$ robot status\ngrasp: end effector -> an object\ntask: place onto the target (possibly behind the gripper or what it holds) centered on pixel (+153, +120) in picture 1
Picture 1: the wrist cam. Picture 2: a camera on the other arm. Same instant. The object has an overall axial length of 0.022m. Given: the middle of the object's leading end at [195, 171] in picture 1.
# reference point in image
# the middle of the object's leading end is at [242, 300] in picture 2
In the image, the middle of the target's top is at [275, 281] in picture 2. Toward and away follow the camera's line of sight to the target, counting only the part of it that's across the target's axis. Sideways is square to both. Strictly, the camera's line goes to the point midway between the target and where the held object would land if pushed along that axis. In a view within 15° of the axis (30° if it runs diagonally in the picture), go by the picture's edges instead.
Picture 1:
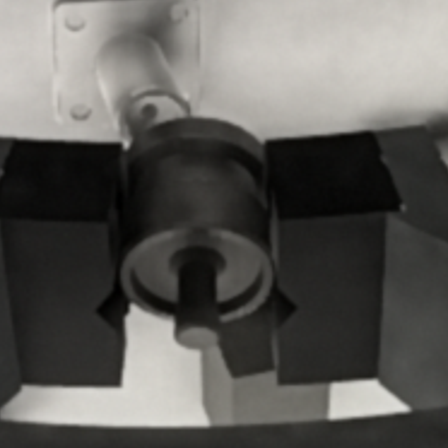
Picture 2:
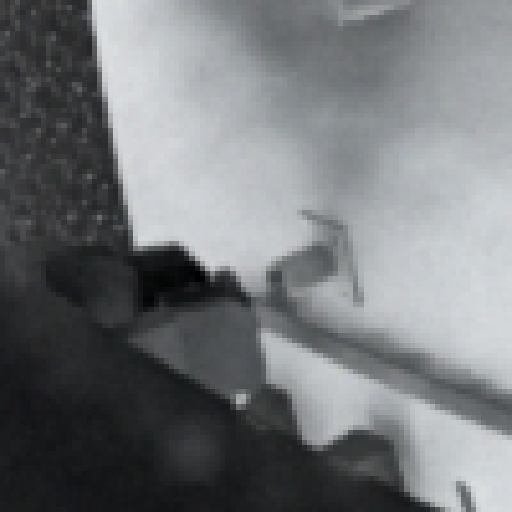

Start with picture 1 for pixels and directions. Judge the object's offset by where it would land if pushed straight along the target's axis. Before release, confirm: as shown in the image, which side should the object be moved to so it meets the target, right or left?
Left
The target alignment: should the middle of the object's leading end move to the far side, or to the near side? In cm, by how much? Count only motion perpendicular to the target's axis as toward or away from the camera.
near side, 0.1 cm
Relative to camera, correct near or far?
Near
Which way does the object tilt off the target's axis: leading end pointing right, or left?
right
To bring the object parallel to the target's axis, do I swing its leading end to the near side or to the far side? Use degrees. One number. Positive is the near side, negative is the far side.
-3
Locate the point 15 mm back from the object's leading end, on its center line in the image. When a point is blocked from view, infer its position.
[196, 278]
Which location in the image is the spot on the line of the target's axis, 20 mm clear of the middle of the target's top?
[199, 221]
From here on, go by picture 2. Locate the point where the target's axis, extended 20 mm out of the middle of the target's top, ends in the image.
[206, 310]
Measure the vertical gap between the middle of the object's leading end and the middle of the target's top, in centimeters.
1.1 cm
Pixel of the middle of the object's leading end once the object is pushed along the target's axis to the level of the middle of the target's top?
[280, 284]
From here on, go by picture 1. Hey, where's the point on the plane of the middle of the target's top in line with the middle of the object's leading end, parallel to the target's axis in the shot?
[171, 120]
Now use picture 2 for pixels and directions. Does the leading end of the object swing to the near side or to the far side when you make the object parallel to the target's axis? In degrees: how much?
far side, 16°
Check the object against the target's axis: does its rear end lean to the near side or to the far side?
far side
